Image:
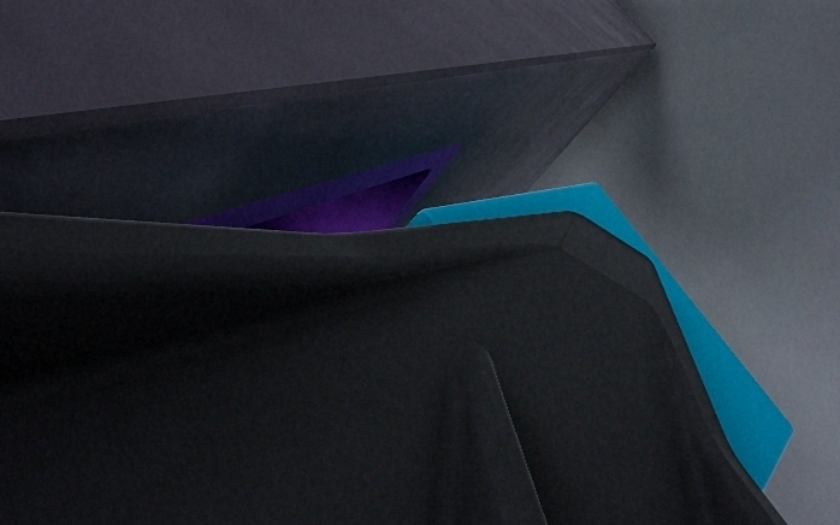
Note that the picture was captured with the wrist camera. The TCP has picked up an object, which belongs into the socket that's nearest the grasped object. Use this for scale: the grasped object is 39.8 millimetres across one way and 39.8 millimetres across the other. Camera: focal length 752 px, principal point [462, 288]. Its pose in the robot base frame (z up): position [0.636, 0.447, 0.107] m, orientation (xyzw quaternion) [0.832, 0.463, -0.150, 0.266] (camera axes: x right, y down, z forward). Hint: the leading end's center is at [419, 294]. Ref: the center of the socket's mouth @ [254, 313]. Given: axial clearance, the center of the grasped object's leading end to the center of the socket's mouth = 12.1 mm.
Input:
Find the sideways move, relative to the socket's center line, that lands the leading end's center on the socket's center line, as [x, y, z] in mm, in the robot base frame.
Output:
[3.0, -13.2, 10.2]
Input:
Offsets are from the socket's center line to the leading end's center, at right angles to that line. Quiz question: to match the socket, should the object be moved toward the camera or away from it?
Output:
Away from it
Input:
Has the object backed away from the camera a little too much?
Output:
No
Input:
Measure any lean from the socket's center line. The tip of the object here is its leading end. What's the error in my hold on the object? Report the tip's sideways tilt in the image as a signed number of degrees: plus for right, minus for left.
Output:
6.6°
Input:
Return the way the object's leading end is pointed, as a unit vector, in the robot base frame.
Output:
[-0.98, -0.17, -0.12]
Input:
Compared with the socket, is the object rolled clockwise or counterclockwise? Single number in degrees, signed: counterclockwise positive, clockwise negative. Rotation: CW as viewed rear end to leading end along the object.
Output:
-3.0
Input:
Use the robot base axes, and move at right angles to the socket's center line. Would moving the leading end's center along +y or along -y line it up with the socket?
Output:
-y
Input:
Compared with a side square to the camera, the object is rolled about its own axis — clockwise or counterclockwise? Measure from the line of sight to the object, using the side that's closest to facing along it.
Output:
counterclockwise
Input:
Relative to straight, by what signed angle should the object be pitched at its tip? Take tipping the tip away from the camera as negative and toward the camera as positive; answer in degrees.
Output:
+3.2°
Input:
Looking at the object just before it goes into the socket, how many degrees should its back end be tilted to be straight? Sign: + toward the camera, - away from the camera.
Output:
-3.2°
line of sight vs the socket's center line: 73.7°
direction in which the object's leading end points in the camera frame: [-0.58, -0.79, 0.20]
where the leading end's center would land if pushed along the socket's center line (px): [356, 223]
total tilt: 7.3°
